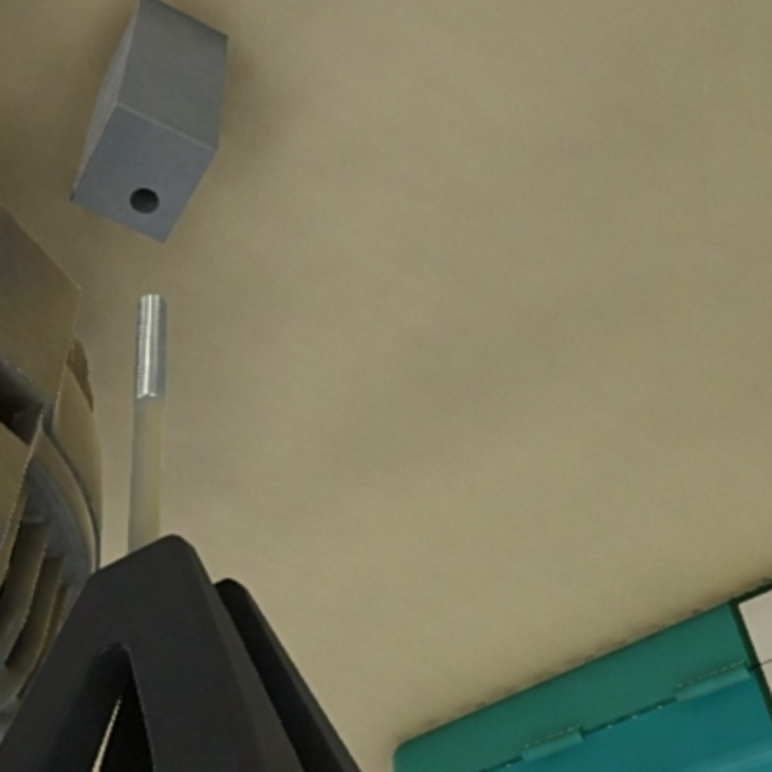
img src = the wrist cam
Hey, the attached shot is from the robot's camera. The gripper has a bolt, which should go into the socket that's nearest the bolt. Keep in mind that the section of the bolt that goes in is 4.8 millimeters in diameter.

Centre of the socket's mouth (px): [144, 201]
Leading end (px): [152, 303]
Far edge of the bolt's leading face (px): [150, 314]
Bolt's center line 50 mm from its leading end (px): [143, 541]
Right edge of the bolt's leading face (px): [166, 305]
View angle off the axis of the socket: 33 degrees
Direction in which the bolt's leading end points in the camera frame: [0.00, -0.72, 0.69]
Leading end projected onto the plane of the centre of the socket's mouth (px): [167, 205]
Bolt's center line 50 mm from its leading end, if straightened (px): [117, 539]
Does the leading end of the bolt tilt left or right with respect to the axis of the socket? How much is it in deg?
Left, 4 degrees
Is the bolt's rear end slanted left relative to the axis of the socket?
No
